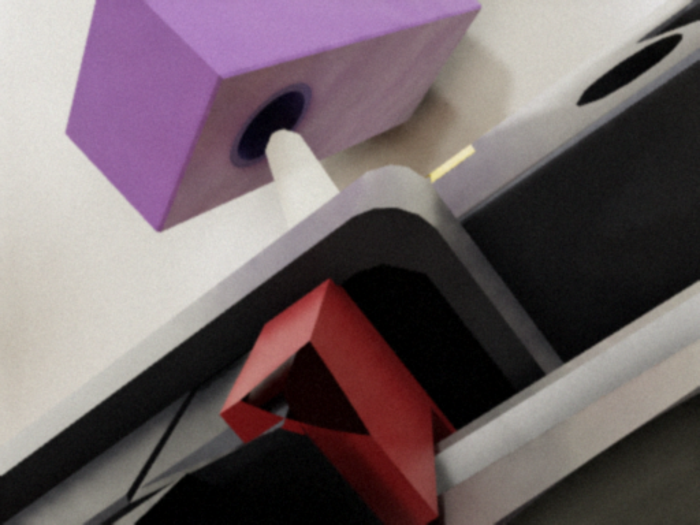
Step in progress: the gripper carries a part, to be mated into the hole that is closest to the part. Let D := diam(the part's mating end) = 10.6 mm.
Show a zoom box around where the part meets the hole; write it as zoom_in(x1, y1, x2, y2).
zoom_in(170, 0, 390, 220)
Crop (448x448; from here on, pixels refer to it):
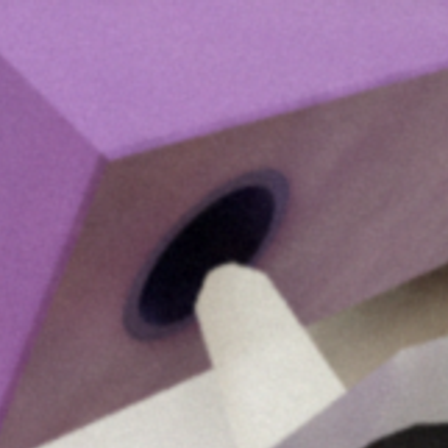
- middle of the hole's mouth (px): (208, 257)
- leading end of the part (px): (221, 274)
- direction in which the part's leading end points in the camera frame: [-0.43, -0.87, 0.23]
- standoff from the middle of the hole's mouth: 2.0 mm
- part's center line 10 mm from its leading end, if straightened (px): (304, 355)

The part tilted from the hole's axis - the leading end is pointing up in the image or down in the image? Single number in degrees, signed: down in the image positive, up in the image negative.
-18

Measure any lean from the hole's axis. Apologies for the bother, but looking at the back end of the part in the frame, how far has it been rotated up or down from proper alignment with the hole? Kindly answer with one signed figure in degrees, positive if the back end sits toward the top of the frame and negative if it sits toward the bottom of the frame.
-18°

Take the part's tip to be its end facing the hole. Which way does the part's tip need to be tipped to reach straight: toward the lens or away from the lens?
Toward the lens, by 4°.

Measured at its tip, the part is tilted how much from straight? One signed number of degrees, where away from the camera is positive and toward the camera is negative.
+4°
